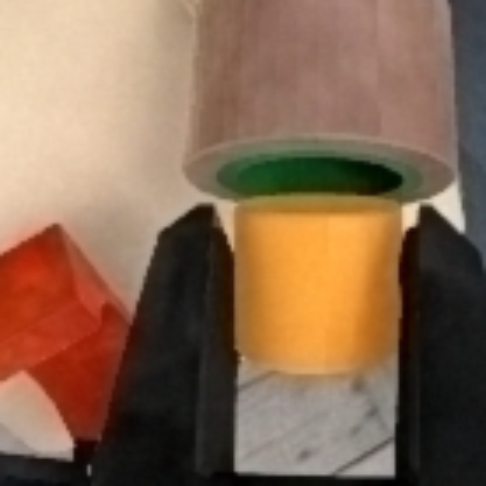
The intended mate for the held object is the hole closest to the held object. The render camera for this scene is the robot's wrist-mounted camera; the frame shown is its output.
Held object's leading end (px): (317, 201)
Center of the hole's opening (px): (319, 181)
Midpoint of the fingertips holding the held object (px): (317, 240)
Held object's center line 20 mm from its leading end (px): (317, 321)
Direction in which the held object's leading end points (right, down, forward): [0.00, -0.99, -0.14]
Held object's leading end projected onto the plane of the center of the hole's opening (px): (318, 173)
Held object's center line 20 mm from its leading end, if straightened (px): (315, 325)
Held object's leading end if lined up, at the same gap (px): (319, 208)
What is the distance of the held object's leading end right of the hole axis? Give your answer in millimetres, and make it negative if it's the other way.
-0.3
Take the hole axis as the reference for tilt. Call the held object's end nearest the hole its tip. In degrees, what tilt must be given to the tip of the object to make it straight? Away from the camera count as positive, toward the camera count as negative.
+21°
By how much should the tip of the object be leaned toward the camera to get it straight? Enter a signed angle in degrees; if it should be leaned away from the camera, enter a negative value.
-21°
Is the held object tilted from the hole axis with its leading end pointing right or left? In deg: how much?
Left, 1°
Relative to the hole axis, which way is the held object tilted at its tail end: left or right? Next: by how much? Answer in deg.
Right, 1°
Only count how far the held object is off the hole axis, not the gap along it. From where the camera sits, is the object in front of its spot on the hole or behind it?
in front
